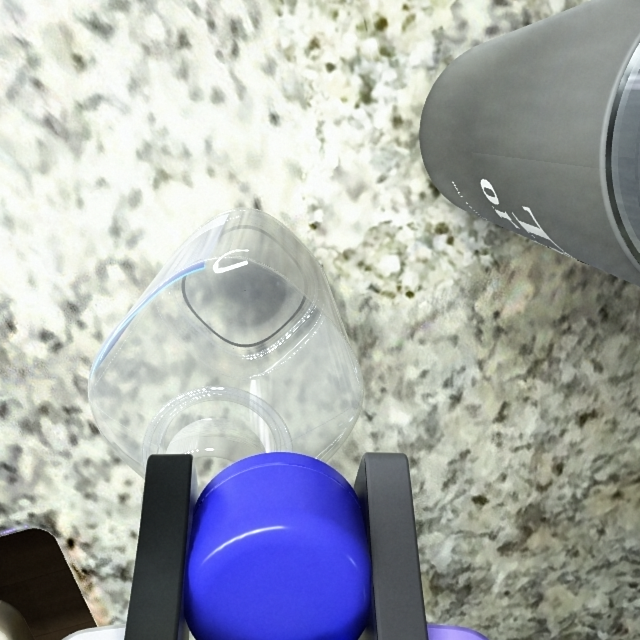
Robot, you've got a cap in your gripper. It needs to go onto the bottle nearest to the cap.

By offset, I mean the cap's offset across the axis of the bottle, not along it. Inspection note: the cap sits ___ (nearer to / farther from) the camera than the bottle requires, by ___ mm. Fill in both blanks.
Nearer to, 2.9 mm
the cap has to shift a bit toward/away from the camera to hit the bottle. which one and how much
away, 2.9 mm
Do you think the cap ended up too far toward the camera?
Yes
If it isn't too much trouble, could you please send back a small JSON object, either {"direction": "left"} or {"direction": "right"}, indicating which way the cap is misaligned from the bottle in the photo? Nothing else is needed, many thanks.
{"direction": "right"}
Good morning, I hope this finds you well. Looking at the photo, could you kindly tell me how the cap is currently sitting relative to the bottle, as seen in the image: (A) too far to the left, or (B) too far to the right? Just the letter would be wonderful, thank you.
B
